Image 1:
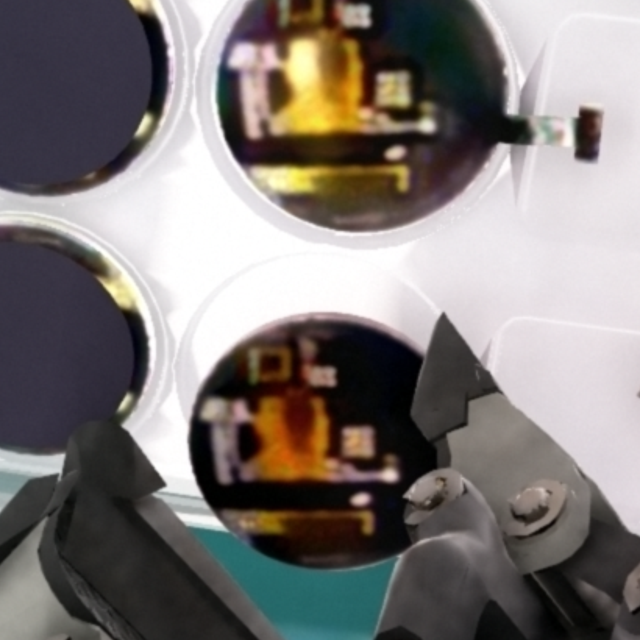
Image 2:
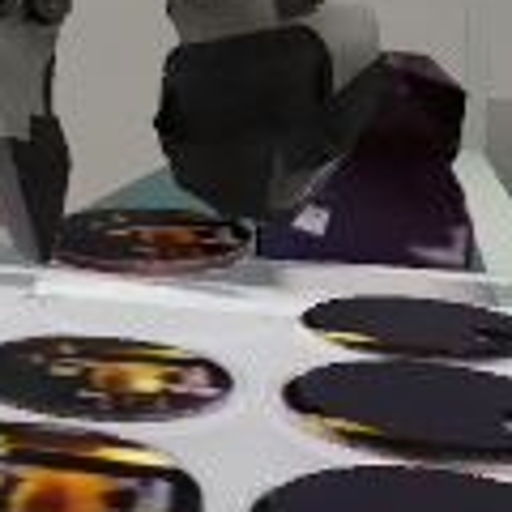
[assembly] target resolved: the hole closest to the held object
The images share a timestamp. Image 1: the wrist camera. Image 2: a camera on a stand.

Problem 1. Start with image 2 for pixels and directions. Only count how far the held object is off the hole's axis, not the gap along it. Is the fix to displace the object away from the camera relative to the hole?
No
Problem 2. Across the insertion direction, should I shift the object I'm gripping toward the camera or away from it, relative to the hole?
I should shift it toward the camera.
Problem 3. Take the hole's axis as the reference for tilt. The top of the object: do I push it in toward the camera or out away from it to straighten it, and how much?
Out away from the camera, 5 degrees
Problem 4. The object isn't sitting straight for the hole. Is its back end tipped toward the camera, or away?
Toward
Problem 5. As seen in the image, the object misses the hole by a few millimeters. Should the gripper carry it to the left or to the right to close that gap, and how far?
To the right, 2.0 mm
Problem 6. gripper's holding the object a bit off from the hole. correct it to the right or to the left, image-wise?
to the right
